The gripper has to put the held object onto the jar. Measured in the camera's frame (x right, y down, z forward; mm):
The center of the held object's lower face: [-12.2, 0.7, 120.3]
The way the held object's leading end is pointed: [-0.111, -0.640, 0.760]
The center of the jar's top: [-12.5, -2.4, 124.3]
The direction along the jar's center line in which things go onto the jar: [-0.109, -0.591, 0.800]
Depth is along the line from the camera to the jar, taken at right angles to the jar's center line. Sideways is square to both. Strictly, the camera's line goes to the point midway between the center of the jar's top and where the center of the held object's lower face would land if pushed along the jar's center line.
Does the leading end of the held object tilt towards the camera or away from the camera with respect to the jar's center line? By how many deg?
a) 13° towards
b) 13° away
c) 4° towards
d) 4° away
c
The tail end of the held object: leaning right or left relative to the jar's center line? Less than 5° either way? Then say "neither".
neither
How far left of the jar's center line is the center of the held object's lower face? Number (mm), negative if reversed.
0.3
